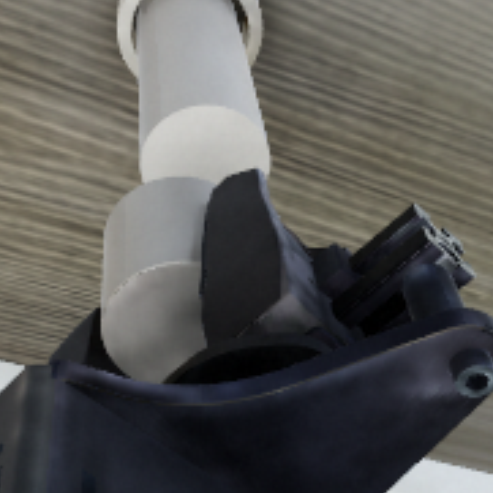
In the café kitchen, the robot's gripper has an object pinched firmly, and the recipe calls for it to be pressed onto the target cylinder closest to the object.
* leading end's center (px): [179, 241]
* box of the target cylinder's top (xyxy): [140, 105, 269, 220]
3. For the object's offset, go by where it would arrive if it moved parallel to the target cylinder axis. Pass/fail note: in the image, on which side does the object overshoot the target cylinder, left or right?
Left
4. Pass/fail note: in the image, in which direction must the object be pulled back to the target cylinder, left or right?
Right
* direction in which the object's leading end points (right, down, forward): [-0.10, -0.58, 0.81]
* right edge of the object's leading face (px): [253, 233]
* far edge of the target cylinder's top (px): [210, 220]
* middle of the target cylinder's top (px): [205, 165]
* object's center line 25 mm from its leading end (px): [186, 317]
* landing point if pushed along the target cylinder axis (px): [174, 164]
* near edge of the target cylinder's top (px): [200, 105]
